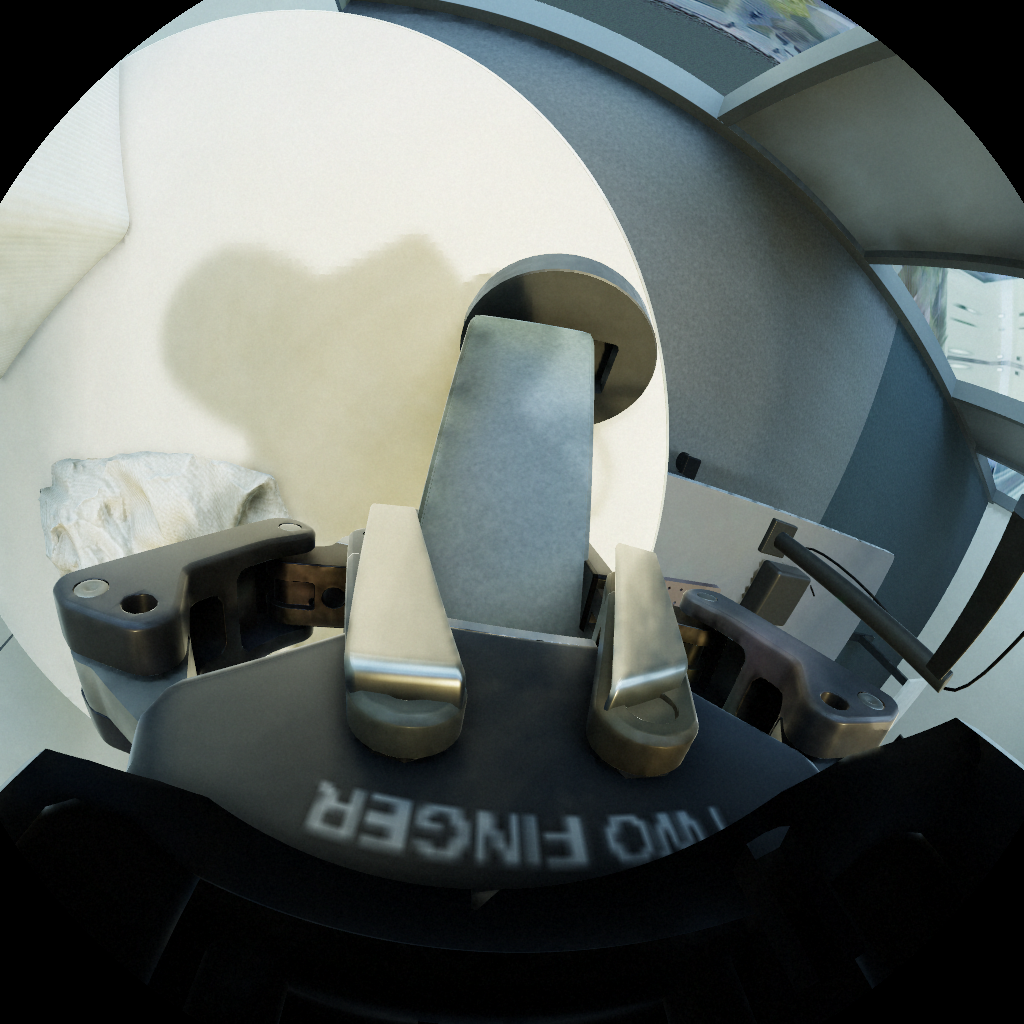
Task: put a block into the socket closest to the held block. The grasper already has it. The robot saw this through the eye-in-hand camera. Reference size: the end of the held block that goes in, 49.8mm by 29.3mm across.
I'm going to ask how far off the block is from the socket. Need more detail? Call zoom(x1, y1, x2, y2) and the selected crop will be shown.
zoom(310, 190, 790, 670)
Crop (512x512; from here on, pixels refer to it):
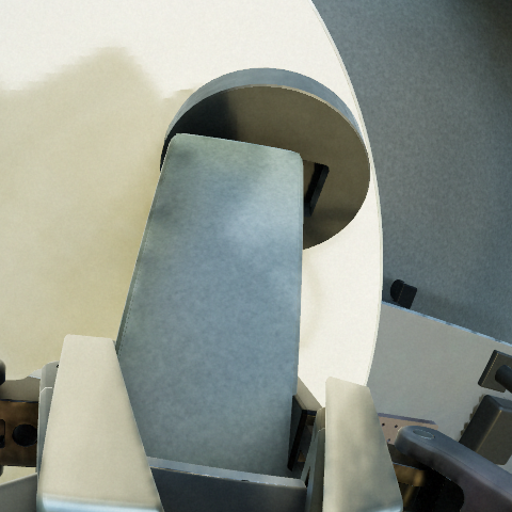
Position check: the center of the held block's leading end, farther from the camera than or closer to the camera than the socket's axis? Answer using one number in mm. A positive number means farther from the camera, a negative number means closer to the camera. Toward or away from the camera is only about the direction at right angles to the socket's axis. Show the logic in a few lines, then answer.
Leading end at (234,166), socket at (264,181)
Gap along the axis ≈ 13.8 mm
Pushed straight in, it lands at (236,149)
Its miss has a component of 29.9 px closer to the camera
Scale that way ≈ 1.9 px/mm
Offset = 29.9 / 1.9 = 15.7 mm
=> -15.7
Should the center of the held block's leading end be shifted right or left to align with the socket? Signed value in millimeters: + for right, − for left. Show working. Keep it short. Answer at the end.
Leading end at (234,166), socket at (264,181)
Gap along the axis ≈ 13.8 mm
Pushed straight in, it lands at (236,149)
Its miss has a component of 30.5 px left
Scale that way ≈ 2.33 px/mm
Offset = 30.5 / 2.33 = 13.1 mm
=> 13.1
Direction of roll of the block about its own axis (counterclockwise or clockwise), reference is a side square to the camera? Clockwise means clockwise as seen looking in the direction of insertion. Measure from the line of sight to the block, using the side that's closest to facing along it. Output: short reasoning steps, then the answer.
Across its leading end, its midline runs from (177,158) to (291,177)
Square to the camera, that would run from (177,159) to (291,175)
So it's rolled about 2° clockwise
=> Clockwise
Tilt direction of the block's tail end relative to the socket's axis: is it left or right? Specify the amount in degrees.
1 degree left
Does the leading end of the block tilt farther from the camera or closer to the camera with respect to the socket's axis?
Closer
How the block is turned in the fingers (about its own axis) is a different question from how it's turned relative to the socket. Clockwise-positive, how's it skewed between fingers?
-3°
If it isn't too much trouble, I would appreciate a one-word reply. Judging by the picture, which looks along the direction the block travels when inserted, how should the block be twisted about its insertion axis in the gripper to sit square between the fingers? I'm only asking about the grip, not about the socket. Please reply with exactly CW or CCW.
CW
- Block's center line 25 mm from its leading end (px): (227,212)
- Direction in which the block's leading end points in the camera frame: [0.12, -0.90, 0.42]
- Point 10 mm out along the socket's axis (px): (264,194)
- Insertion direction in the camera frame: [0.10, -0.83, 0.55]
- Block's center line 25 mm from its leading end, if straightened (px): (229,204)
